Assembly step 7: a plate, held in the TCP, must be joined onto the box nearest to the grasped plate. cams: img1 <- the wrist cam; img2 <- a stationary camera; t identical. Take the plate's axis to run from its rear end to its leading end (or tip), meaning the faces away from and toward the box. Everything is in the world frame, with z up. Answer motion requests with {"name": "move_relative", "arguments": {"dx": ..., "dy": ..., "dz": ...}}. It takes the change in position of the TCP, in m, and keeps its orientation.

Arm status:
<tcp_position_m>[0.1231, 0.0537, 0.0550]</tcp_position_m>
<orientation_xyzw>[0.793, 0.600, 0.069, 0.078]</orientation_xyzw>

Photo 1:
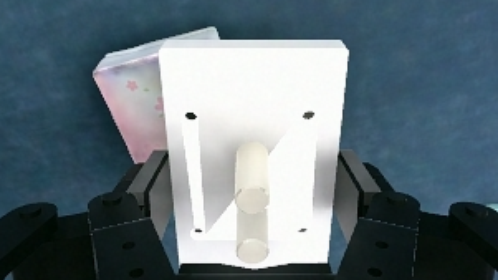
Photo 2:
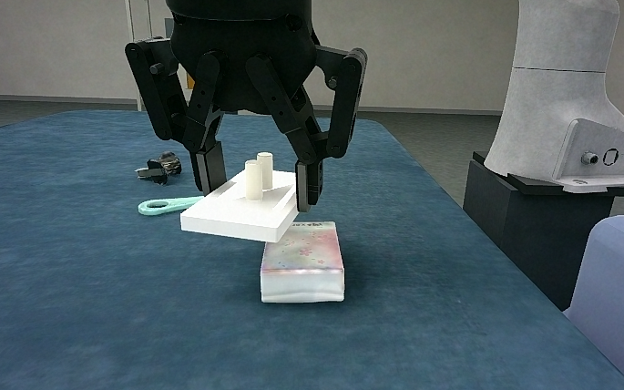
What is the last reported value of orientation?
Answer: [0.793, 0.600, 0.069, 0.078]

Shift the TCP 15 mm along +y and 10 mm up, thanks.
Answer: {"name": "move_relative", "arguments": {"dx": 0.0000, "dy": 0.0150, "dz": 0.0100}}
